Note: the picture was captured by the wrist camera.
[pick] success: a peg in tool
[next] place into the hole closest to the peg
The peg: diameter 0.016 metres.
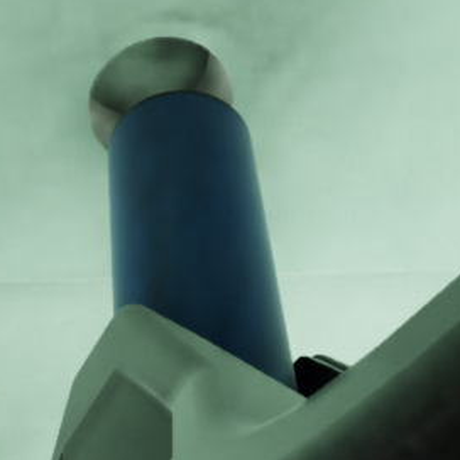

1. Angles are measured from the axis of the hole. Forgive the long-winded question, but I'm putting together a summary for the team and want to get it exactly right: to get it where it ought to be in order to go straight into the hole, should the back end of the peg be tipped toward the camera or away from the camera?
Toward
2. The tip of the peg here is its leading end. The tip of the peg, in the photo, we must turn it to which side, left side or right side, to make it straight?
left
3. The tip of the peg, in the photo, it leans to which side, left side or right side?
right
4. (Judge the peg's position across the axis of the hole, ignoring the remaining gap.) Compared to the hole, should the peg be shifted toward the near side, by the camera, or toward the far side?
Toward the near side, 1 mm.
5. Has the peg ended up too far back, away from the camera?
Yes
